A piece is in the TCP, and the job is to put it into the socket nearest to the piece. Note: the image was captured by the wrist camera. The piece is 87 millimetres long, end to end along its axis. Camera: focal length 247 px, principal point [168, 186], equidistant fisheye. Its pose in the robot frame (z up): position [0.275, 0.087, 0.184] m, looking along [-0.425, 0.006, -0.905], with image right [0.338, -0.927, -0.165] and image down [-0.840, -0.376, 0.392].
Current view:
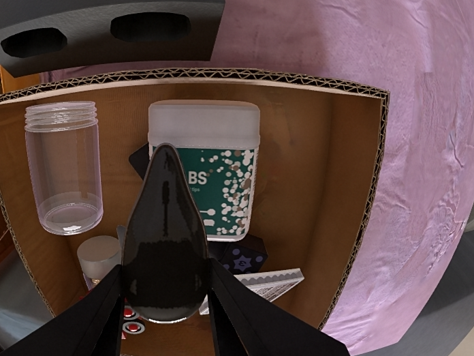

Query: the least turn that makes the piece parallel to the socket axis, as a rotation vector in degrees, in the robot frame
[-3, 9, 3]
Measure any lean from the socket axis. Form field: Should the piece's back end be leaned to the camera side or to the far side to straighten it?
The back end should be leaned 9.4° to the camera side.
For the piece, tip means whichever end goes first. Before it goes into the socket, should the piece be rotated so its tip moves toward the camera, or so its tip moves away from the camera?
It should be rotated so its tip moves away from the camera.
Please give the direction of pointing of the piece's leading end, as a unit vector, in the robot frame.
[0.86, 0.37, -0.34]
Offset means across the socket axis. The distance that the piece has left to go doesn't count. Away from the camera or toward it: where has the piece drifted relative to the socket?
Away from it
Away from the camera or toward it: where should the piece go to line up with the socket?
Toward it
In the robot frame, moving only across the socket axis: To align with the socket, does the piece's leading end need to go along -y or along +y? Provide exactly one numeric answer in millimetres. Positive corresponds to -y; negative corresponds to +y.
-7
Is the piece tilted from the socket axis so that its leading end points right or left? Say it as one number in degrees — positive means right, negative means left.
+0.8
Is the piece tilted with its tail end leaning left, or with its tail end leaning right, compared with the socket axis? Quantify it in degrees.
0.8° left
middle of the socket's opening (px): [150, 27]
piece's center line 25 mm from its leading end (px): [165, 199]
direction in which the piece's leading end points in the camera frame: [0.01, -1.00, -0.05]
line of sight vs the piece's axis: 82.8°
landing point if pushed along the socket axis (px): [164, 37]
